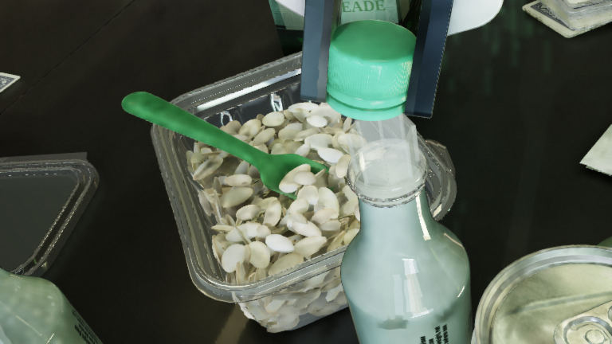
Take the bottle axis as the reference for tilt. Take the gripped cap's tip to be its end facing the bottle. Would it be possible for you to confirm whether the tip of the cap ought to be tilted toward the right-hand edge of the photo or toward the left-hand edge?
It ought to be tilted toward the right-hand edge.
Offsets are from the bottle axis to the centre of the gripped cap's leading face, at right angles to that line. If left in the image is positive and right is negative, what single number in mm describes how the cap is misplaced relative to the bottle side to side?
+2.1 mm
